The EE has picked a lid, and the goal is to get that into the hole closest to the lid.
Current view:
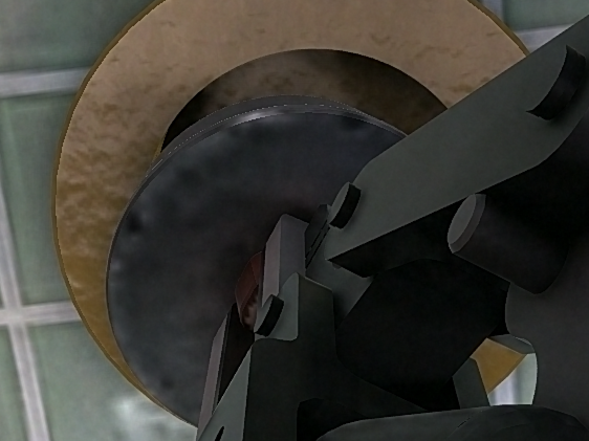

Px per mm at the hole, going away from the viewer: 5.3
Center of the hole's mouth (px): (314, 220)

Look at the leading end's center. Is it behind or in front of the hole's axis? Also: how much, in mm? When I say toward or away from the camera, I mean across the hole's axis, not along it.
3 mm behind

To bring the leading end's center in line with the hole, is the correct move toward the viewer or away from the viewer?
Toward

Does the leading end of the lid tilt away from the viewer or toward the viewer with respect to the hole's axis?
Toward
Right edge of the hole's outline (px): (486, 225)
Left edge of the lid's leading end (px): (124, 249)
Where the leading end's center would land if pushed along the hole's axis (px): (283, 232)
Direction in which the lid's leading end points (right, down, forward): [-0.13, -0.40, 0.91]
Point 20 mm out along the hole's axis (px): (314, 256)
